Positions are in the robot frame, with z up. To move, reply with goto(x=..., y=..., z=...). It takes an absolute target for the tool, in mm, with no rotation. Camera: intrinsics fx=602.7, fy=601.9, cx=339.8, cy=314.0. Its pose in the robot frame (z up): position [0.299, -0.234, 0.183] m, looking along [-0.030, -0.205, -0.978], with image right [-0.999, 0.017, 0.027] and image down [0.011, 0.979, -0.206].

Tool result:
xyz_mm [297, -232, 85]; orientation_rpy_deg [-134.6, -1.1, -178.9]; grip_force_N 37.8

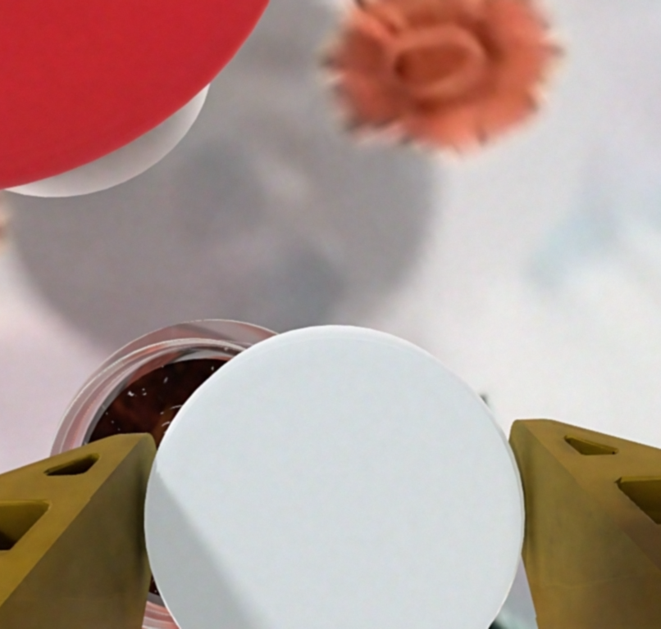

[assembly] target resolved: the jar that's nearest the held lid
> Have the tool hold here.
goto(x=297, y=-232, z=85)
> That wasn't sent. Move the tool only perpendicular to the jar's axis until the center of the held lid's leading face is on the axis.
goto(x=323, y=-235, z=85)
